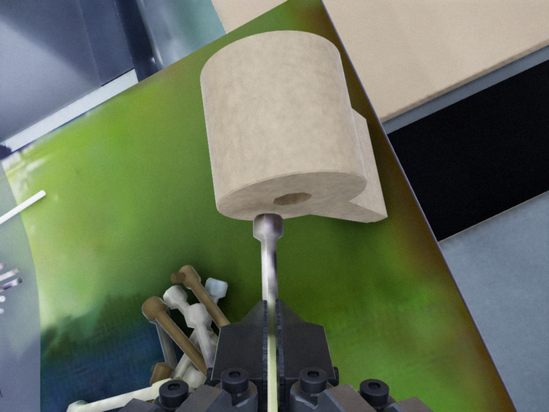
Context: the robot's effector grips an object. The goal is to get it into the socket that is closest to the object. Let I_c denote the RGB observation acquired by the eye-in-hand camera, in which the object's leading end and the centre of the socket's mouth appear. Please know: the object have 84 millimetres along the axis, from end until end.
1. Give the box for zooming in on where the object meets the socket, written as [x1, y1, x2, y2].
[170, 160, 350, 340]
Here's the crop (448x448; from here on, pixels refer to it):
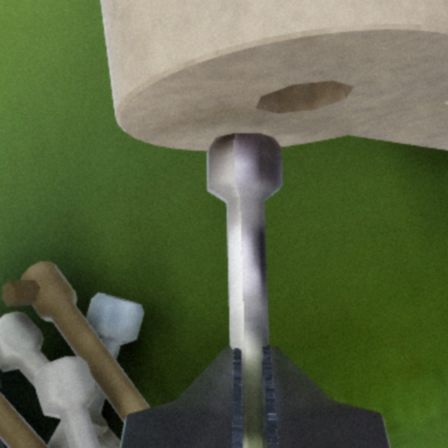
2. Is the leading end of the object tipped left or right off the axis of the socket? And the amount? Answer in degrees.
right, 7 degrees
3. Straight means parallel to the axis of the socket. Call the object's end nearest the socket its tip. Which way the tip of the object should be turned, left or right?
It should be turned to the left.
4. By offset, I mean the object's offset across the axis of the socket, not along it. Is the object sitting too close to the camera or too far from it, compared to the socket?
Too close
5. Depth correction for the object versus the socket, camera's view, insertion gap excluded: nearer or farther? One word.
farther
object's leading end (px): (243, 140)
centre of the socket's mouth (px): (304, 97)
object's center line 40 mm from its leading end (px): (252, 424)
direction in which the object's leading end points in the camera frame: [-0.03, -0.96, 0.27]
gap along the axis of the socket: 6 mm
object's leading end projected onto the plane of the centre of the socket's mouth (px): (237, 103)
